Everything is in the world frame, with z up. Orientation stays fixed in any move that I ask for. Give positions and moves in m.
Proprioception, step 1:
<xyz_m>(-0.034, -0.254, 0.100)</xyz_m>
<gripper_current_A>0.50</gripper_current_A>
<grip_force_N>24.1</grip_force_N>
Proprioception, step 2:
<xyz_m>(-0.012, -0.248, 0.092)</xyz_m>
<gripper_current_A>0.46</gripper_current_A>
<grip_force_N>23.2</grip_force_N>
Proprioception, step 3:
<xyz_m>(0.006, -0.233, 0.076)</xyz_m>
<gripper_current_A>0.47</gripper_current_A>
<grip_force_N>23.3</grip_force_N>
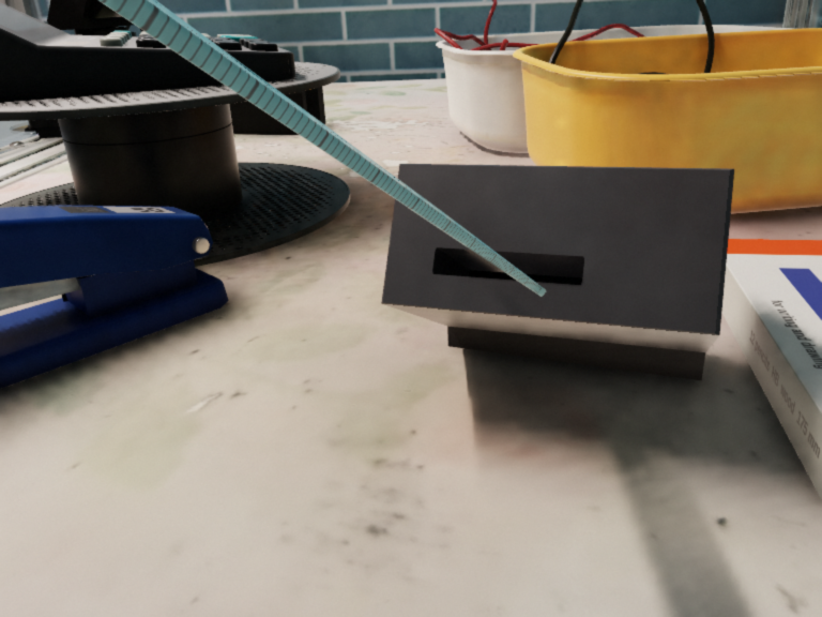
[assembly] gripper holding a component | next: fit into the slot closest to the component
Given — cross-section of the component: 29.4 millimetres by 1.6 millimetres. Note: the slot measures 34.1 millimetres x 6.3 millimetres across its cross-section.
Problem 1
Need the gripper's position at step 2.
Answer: (-0.012, -0.248, 0.092)

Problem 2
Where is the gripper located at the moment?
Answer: (0.006, -0.233, 0.076)
